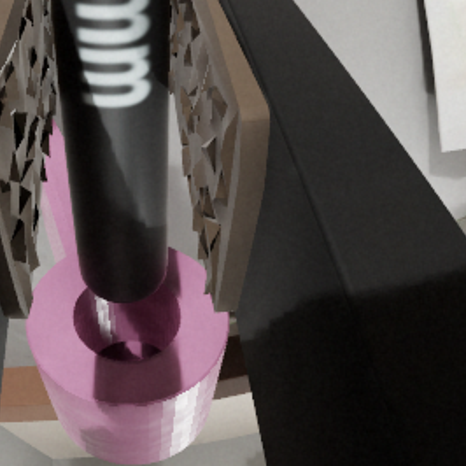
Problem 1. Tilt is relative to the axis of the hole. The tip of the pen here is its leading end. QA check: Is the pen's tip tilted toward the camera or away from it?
The tip is tilted 6° toward the camera.
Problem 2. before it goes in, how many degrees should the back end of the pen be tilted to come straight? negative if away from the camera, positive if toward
+6°
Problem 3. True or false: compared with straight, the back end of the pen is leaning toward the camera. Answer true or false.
false
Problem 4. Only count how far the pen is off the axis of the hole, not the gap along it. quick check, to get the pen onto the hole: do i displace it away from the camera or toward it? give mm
toward the camera, 7 mm
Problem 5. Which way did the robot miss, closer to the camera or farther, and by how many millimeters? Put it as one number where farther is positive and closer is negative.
+7 mm
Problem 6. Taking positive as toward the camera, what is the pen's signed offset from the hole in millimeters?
-7 mm
